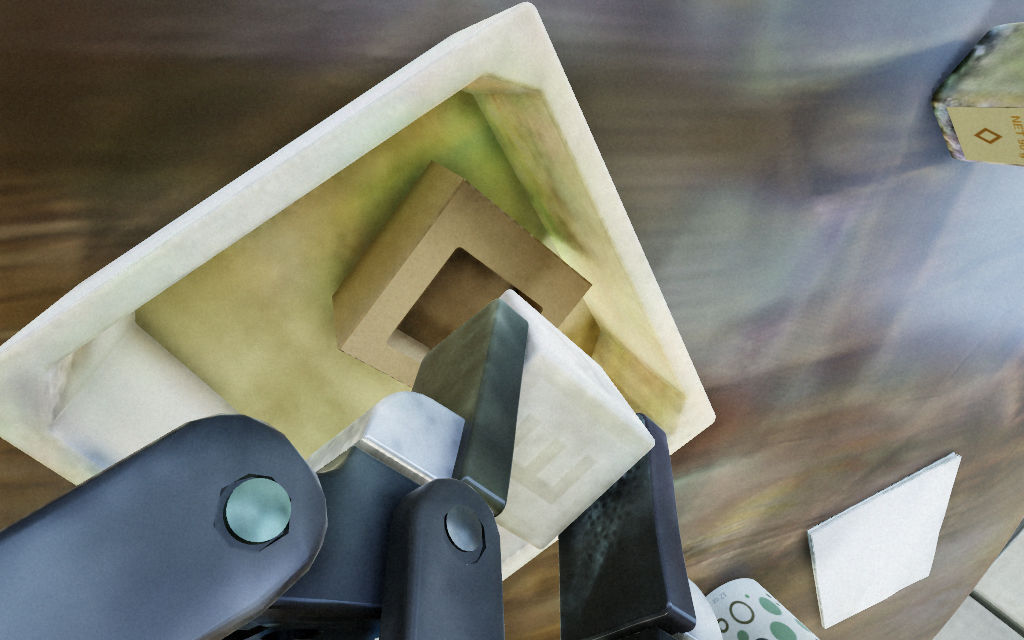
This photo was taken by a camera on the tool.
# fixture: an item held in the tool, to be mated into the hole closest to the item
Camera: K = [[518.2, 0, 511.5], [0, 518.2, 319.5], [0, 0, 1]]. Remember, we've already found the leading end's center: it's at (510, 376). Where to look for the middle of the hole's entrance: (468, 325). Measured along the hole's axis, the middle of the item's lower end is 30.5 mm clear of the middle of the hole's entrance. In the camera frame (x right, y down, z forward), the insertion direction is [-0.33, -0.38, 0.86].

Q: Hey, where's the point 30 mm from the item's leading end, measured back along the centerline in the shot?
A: (542, 460)
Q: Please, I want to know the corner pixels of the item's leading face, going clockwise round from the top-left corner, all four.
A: (508, 285), (602, 366), (512, 455), (413, 386)
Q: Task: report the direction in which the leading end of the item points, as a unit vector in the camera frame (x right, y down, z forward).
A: [-0.18, -0.37, 0.91]
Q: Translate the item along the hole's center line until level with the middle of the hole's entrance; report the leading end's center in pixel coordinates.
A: (473, 323)
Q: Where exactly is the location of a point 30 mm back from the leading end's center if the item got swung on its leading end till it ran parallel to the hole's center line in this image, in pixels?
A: (568, 459)
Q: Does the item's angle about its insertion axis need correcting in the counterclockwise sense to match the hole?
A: Yes.
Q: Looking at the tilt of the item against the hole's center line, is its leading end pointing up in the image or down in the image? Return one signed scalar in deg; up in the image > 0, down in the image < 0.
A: -1
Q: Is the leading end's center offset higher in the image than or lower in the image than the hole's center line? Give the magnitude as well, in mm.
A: 0 mm
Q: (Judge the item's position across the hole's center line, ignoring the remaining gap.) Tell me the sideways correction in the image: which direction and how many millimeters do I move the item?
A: Left, 2 mm
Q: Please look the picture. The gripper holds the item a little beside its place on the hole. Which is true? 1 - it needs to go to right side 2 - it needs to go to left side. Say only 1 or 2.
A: 2
